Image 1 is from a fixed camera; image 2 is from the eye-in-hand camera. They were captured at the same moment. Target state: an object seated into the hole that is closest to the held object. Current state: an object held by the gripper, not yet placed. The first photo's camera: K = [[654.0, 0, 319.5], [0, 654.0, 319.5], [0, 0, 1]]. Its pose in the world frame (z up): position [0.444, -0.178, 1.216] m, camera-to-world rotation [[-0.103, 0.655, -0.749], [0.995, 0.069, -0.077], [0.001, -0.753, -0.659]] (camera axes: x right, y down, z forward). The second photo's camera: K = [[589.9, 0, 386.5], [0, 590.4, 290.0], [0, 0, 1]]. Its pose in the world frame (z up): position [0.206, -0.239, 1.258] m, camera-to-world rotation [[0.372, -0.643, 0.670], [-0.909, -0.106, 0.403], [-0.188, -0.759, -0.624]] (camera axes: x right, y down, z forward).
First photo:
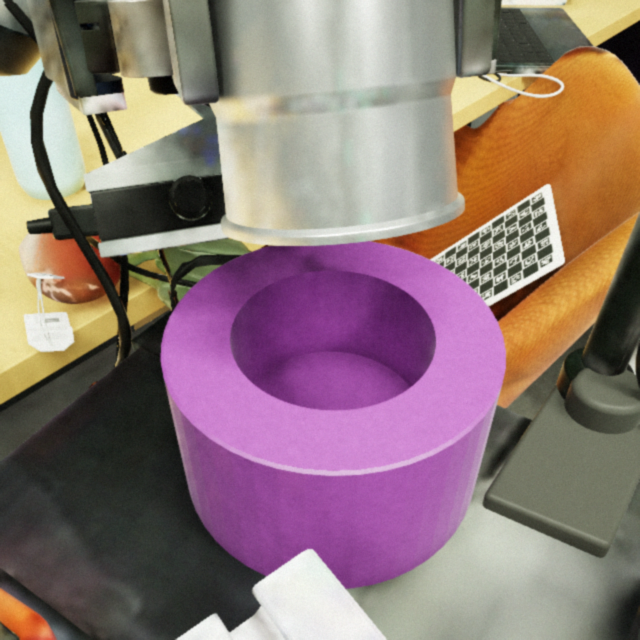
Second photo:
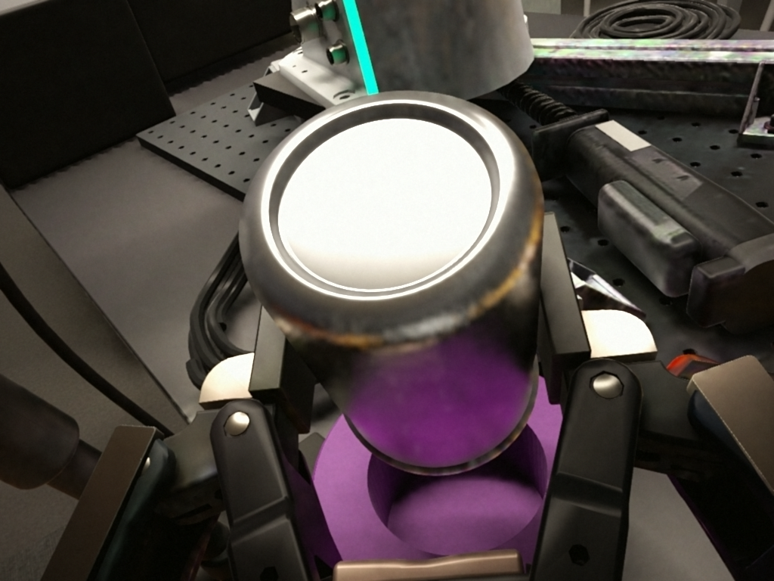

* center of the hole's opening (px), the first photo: [332, 332]
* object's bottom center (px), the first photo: [341, 214]
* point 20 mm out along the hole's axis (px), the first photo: [333, 276]
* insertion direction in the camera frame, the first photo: [0.00, 0.75, 0.66]
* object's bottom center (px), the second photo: [435, 372]
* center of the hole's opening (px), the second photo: [454, 467]
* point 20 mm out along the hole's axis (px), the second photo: [447, 429]
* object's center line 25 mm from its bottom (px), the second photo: [424, 337]
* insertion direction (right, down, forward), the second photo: [0.19, 0.76, 0.62]
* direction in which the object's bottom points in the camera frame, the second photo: [0.18, 0.47, 0.86]
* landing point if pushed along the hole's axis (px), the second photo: [452, 456]
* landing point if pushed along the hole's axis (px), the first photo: [338, 341]

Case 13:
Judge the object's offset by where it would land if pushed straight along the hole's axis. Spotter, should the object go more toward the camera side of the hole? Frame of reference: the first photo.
No

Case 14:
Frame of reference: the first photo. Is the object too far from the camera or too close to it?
Too close to the camera, by 3.7 mm.

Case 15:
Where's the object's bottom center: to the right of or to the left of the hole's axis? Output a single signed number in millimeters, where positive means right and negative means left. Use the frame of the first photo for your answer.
1.7

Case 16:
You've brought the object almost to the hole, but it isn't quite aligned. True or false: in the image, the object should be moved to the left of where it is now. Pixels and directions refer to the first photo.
True

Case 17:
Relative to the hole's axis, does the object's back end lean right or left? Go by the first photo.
left

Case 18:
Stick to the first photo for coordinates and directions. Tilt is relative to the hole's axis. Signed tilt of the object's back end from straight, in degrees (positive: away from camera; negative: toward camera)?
+20°

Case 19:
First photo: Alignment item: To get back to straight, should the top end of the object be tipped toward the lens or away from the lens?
The top end should be tipped 20° toward the lens.

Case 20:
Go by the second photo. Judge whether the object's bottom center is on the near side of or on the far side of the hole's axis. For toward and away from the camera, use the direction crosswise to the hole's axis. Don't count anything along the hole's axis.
far side

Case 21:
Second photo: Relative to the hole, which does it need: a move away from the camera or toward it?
toward
